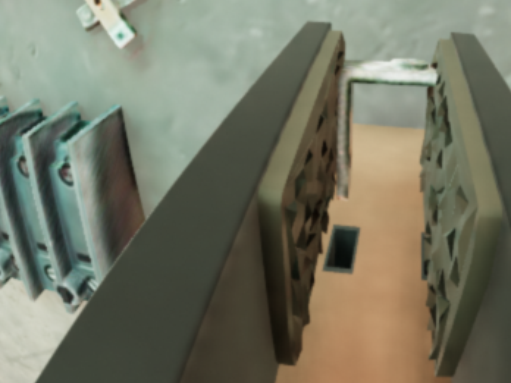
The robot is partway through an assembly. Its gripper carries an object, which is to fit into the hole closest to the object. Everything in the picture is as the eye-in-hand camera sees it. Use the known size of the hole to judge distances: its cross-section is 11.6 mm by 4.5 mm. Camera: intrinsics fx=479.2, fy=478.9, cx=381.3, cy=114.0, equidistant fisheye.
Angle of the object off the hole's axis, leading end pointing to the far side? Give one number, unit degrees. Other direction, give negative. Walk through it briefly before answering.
If it were straight, the object would be seen about 57° from end-on
It's seen about 64° from end-on
Its back end leans 64 - 57 = 7° to the far side, so its leading end points to the near side
Answer: -7
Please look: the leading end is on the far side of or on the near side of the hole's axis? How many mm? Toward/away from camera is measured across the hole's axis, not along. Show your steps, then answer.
Leading end at [344, 192], hole at [342, 247]
Gap along the axis ≈ 15.1 mm
Pushed straight in, it lands at [342, 258]
Its miss has a component of 10.4 px to the near side
Scale that way ≈ 3.36 px/mm
Offset = 10.4 / 3.36 = 3.1 mm
Answer: 3.1 mm to the near side
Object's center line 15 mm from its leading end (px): [346, 108]
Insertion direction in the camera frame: [-0.06, 0.91, 0.41]
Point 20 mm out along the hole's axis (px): [344, 158]
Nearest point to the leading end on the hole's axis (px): [344, 182]
